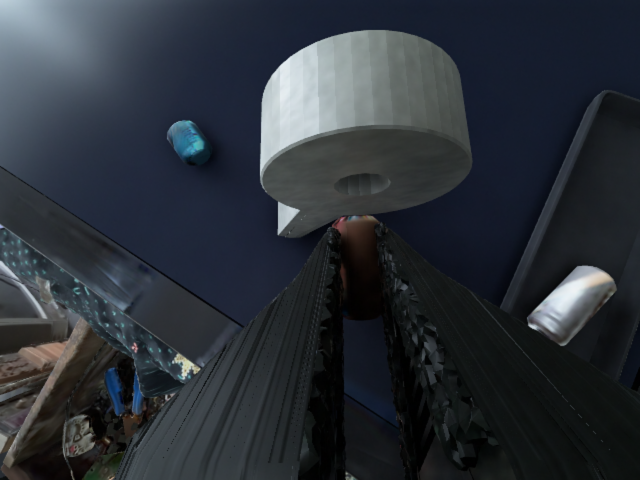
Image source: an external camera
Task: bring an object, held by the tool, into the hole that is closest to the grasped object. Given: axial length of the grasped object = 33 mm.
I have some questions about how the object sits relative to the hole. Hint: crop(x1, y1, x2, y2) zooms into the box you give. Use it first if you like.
crop(260, 110, 490, 340)
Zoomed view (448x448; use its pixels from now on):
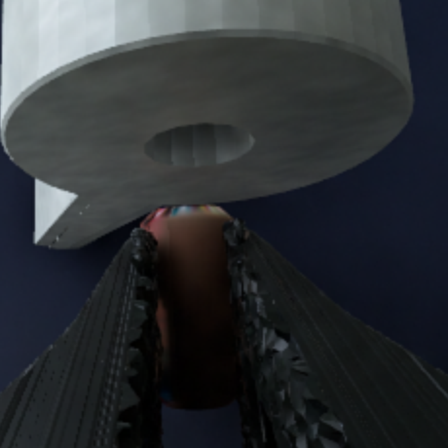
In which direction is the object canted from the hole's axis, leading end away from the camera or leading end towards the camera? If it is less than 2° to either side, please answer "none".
towards
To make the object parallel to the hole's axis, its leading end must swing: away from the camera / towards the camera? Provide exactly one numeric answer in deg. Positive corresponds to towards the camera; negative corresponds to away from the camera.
-11
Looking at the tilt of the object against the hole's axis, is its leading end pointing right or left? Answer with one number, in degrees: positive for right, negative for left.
0
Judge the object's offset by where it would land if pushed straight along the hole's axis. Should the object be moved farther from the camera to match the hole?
No
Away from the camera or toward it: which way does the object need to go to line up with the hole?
toward
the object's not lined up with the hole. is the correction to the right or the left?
to the right
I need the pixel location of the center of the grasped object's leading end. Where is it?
(186, 209)
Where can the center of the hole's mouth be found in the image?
(198, 146)
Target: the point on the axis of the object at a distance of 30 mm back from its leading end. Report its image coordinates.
(195, 385)
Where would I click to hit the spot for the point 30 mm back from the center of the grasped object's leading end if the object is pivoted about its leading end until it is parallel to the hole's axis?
(195, 388)
